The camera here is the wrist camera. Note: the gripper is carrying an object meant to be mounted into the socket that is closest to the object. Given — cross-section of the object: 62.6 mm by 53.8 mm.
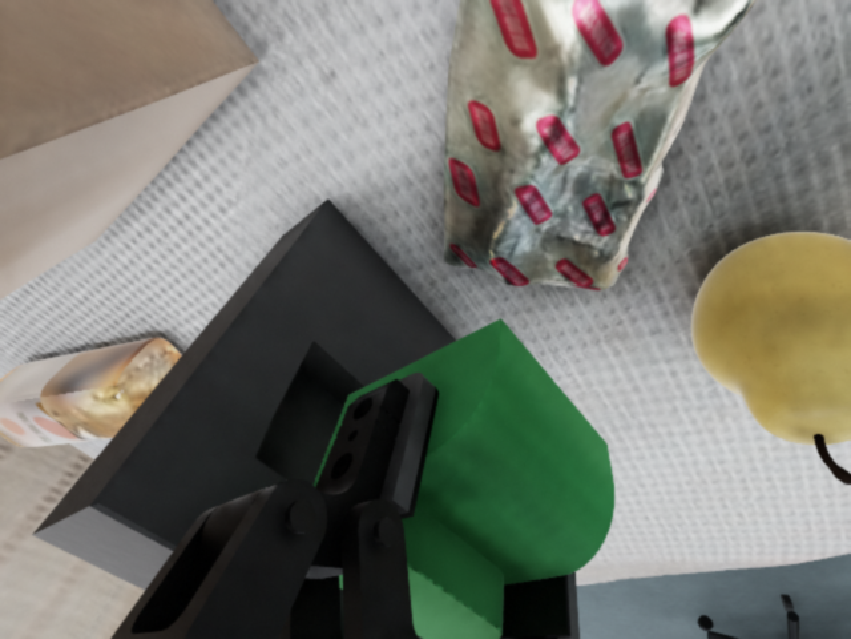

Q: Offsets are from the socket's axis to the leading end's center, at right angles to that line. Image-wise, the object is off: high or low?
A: Low
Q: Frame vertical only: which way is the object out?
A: Toward the bottom
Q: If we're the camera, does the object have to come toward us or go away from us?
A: away from us
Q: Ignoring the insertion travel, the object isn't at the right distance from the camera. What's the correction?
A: Move it farther from the camera.
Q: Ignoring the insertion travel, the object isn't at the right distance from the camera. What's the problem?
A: It's too close to the camera.
